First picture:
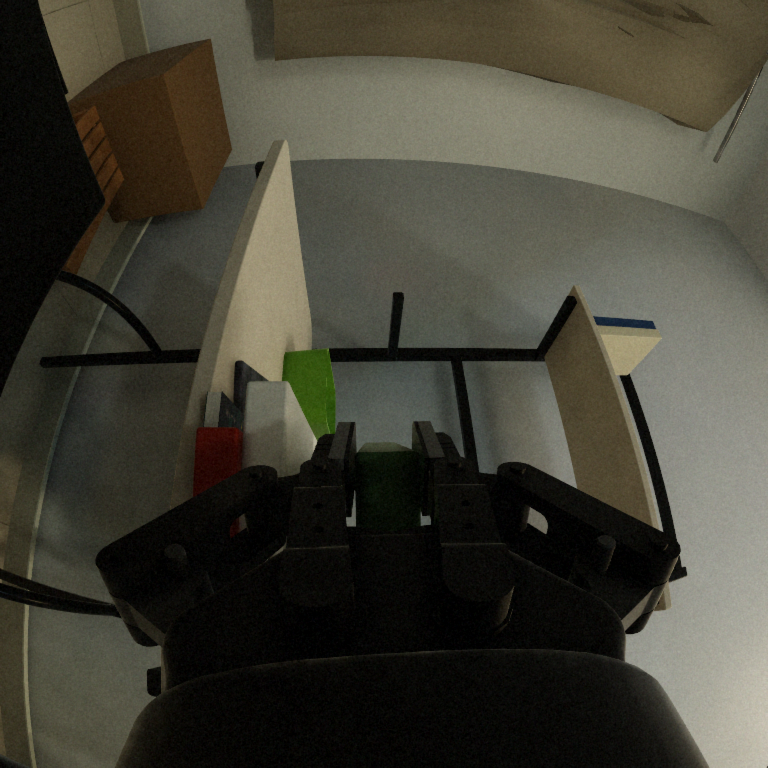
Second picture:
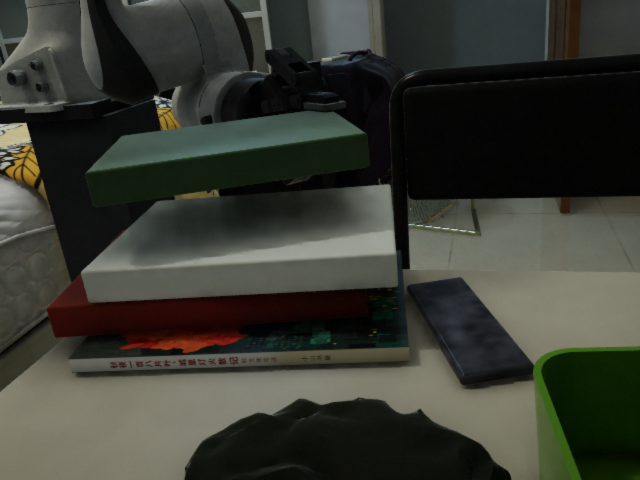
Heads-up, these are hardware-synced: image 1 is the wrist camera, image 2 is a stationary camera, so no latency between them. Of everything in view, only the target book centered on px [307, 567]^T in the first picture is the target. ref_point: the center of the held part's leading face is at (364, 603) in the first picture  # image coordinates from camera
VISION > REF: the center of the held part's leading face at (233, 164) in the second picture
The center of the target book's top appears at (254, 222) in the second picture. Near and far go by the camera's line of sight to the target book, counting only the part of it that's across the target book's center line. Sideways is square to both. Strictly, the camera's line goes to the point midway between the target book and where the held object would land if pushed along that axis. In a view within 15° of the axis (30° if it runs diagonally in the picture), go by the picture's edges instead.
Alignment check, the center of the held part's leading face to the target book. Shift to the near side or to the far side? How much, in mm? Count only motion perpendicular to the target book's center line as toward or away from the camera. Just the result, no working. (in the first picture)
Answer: Far side, 29.9 mm
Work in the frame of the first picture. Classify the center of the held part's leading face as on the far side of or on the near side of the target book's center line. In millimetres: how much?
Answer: Near side, 29.9 mm
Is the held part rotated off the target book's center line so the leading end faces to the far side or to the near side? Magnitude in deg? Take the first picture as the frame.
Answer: Far side, 1°
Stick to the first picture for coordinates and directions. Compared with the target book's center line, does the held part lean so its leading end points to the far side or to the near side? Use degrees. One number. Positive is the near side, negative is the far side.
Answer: -1
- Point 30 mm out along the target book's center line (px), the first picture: (354, 568)
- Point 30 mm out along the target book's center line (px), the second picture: (248, 182)
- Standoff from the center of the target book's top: 35.7 mm
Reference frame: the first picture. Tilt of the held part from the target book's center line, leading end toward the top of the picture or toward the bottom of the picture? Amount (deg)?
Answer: Up, 1°
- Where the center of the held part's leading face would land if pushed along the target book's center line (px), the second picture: (240, 209)
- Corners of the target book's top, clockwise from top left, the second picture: (78, 272), (156, 200), (390, 183), (396, 253)
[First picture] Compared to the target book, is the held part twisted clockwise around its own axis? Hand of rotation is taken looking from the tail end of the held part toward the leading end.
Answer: No
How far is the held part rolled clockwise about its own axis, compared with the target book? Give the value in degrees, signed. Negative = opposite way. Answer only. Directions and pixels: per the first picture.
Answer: -14
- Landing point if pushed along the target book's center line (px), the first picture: (300, 603)
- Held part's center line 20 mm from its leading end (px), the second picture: (228, 138)
